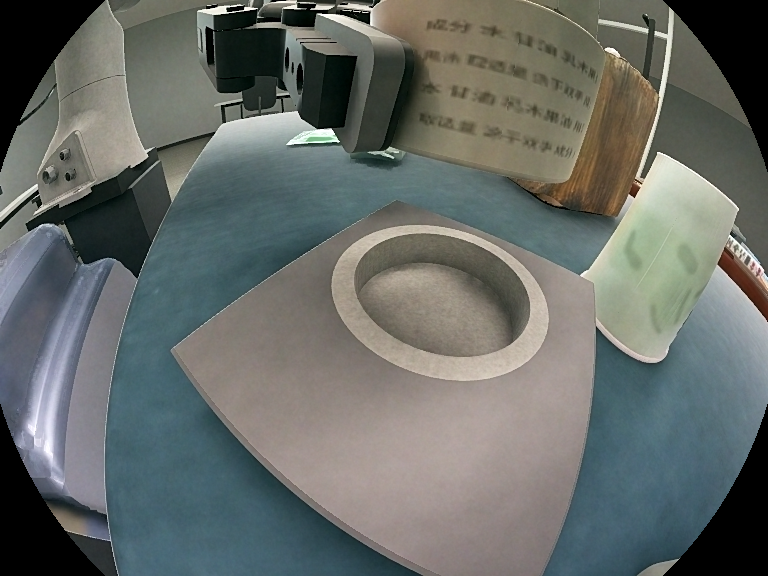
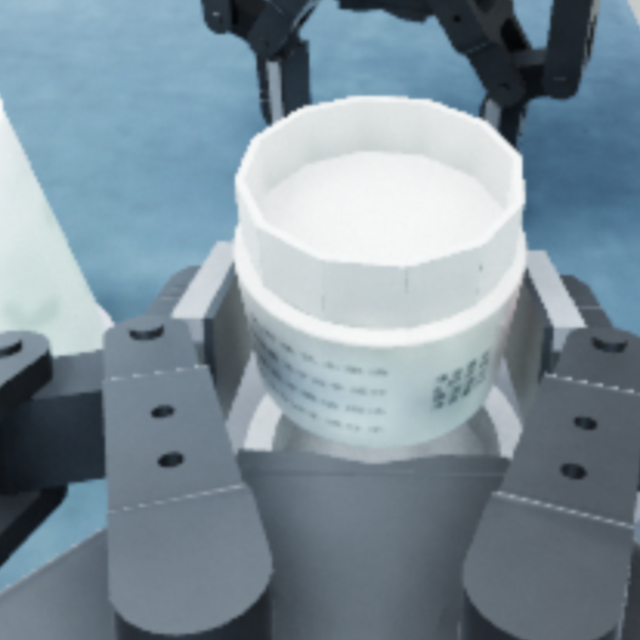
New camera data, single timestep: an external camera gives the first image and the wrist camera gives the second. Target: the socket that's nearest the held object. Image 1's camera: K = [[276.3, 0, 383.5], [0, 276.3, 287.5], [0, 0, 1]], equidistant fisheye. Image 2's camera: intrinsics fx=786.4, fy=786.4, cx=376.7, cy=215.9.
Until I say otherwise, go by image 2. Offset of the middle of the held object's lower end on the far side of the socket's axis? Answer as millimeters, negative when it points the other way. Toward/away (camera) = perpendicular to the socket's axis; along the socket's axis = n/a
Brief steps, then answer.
Image 2: bottom at [378, 347], socket at [386, 444]
Image 1: bottom at [471, 146], socket at [446, 280]
Let g be the gap along the axis, d the offset away from image 2's camera, and s the offset to the right in image 2
s ≈ -2.3 mm
In image 2 it looks 18.5 mm out along the axis: 0.58 g + 0.82 d + 0.01 s = 18.5
In image 1 it looks 33.0 mm out along the axis: 0.79 g - 0.43 d - 0.44 s = 33.0
Solving: g = 38.1 mm, d = -4.4 mm
Final answer: -4.4
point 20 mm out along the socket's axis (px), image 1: [461, 220]
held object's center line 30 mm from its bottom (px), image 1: [489, 29]
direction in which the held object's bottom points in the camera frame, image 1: [-0.07, 0.75, 0.66]
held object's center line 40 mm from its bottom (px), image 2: [381, 188]
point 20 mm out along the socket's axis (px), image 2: [388, 389]
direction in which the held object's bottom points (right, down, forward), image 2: [-0.01, 0.78, 0.63]
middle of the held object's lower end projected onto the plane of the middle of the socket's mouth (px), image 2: [375, 459]
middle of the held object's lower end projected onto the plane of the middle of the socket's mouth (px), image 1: [443, 270]
